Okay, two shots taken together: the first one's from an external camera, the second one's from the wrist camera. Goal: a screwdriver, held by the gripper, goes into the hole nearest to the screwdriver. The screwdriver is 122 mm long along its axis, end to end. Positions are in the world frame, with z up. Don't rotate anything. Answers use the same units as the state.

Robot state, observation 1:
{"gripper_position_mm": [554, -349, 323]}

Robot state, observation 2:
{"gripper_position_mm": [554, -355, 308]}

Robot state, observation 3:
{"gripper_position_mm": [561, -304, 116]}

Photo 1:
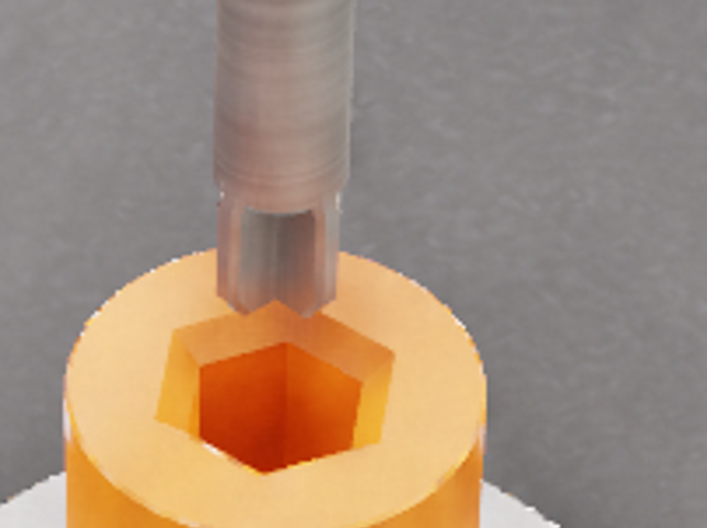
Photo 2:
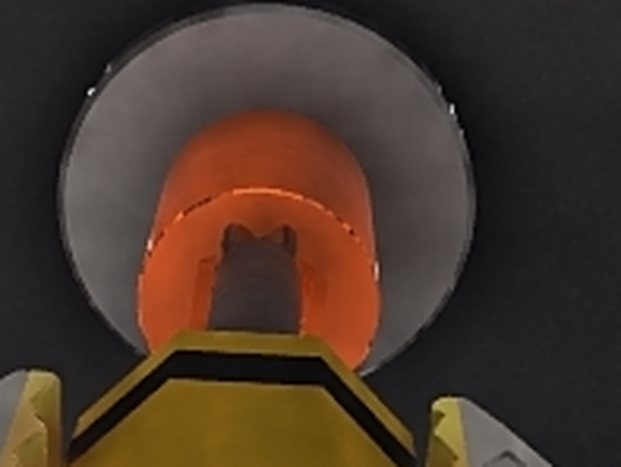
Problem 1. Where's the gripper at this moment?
[561, -304, 116]
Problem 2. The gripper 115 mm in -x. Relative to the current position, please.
[-115, 0, 0]
